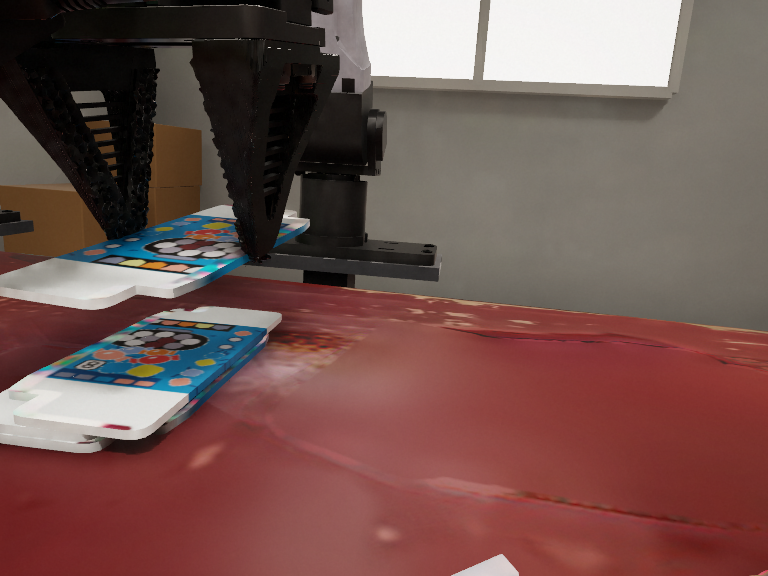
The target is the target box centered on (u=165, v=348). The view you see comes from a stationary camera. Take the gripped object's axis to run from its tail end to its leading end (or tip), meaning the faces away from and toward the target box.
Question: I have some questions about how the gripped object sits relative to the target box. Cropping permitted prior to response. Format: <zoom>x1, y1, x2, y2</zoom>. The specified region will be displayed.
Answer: <zoom>0, 120, 450, 570</zoom>
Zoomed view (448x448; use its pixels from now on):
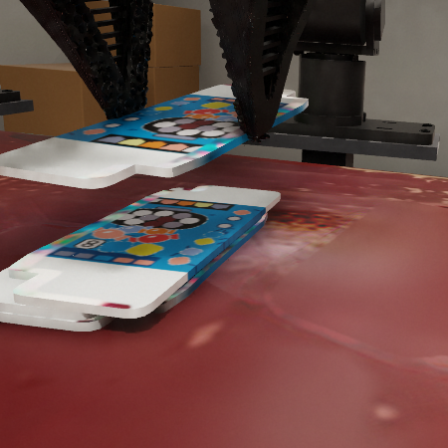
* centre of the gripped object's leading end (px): [194, 126]
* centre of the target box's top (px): [164, 227]
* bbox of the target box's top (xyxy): [8, 186, 278, 308]
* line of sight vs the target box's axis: 71 degrees
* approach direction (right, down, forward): [-0.06, 0.97, 0.22]

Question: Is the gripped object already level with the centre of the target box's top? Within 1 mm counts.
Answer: no
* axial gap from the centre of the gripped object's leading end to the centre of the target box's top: 42.7 mm
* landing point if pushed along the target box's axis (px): [195, 226]

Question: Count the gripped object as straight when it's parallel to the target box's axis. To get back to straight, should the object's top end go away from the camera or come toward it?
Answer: Away

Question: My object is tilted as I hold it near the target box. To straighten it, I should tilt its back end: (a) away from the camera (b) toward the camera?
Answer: a

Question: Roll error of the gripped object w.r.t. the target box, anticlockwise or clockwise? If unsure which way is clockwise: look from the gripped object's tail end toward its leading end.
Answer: clockwise

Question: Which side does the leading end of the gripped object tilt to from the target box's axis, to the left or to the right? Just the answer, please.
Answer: right

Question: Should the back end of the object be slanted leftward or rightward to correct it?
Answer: It should be slanted rightward.

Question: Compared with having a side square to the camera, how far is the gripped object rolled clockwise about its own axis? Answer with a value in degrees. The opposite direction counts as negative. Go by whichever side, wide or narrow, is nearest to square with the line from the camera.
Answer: 36
